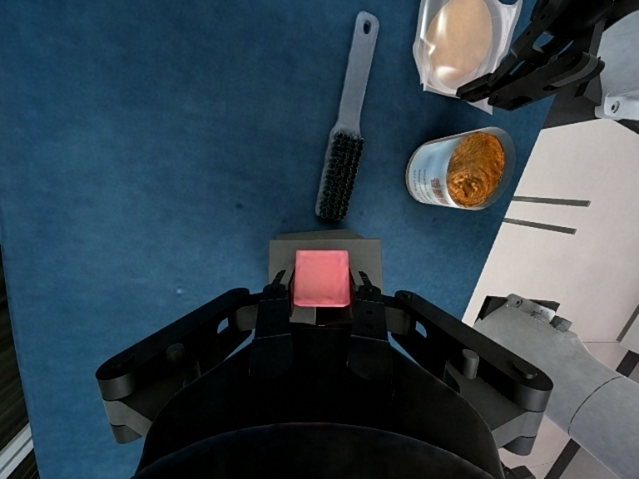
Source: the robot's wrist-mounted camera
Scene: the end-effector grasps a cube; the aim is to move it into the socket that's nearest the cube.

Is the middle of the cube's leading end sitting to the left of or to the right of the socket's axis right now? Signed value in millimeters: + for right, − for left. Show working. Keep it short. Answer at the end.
Leading end at [321, 283], socket at [338, 300]
Gap along the axis ≈ 4.8 mm
Pushed straight in, it lands at [321, 283]
Its miss has a component of 16.4 px left
Scale that way ≈ 1.19 px/mm
Offset = 16.4 / 1.19 = 13.8 mm
Final answer: -13.8
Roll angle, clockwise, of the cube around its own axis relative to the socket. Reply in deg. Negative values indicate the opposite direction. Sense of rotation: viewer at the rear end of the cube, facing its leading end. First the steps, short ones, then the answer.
Across its leading end, its midline runs from [300, 283] to [343, 284]
Matched to the socket, that would run from [300, 283] to [343, 283]
So it's rolled about 1° clockwise
Final answer: 1
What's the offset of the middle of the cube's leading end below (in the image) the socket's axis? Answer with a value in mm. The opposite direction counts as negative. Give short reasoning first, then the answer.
Leading end at [321, 283], socket at [338, 300]
Gap along the axis ≈ 4.8 mm
Pushed straight in, it lands at [321, 283]
Its miss has a component of 16.8 px toward the top of the picture
Scale that way ≈ 1.21 px/mm
Offset = 16.8 / 1.21 = 13.9 mm
Final answer: -13.9
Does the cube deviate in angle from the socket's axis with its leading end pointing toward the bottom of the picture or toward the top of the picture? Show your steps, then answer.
Leading end at [321, 283]
30 mm back along its center line: [321, 277]
If it were straight, that would be at [321, 287]
The difference has a component of 10.2 px toward the top of the picture
At about 1.49 px/mm, that's 10.2 / 1.49 = 6.8 mm
Its rear end leans asin(6.8 / 30) = 13° that way, so its leading end points toward the bottom of the picture
Final answer: down
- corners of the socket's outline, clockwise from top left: [314, 276], [361, 275], [363, 324], [314, 325]
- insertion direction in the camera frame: [0.03, 0.13, 0.99]
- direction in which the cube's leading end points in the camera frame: [0.01, 0.35, 0.94]
